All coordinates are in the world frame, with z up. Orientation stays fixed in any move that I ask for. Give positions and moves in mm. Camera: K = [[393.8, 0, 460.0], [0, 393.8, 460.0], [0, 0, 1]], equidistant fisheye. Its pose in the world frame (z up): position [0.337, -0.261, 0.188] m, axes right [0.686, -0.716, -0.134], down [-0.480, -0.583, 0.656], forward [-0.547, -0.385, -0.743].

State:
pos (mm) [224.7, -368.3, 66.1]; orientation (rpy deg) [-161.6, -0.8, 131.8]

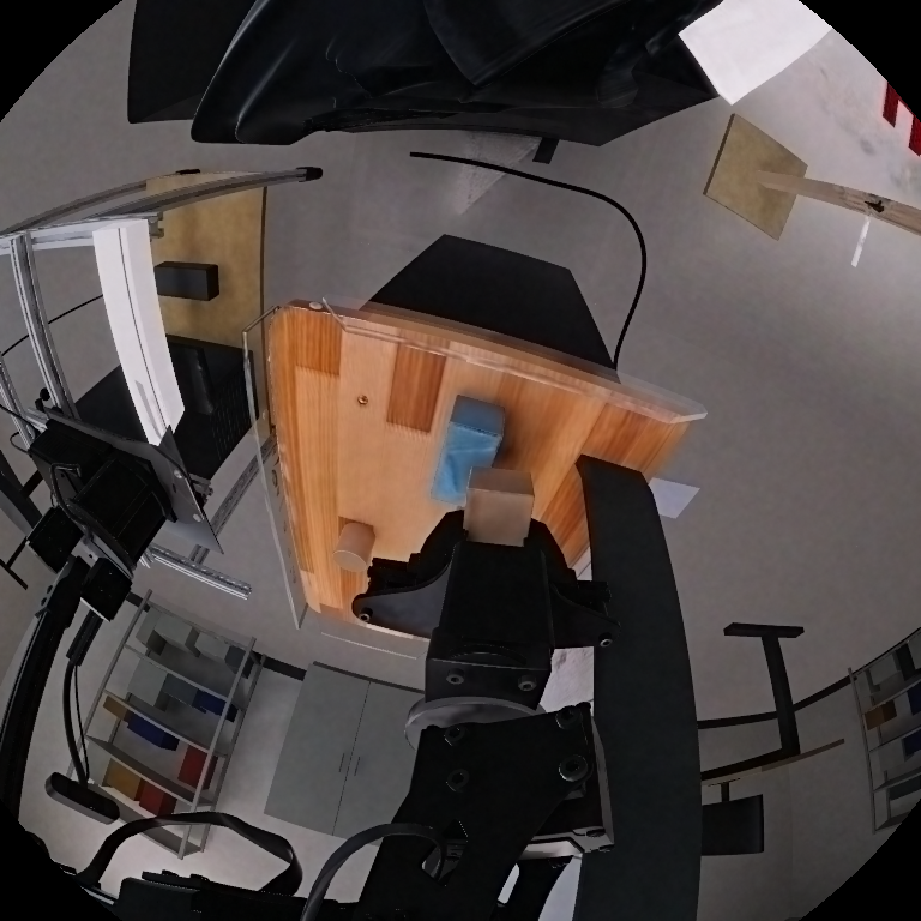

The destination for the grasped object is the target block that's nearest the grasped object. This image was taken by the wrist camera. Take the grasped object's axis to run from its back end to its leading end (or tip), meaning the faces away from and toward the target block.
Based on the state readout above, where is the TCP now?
[224.7, -368.3, 66.1]
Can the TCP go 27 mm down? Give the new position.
[224.7, -368.3, 39.1]
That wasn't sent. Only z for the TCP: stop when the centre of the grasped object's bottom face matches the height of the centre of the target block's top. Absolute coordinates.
[224.7, -368.3, 38.3]
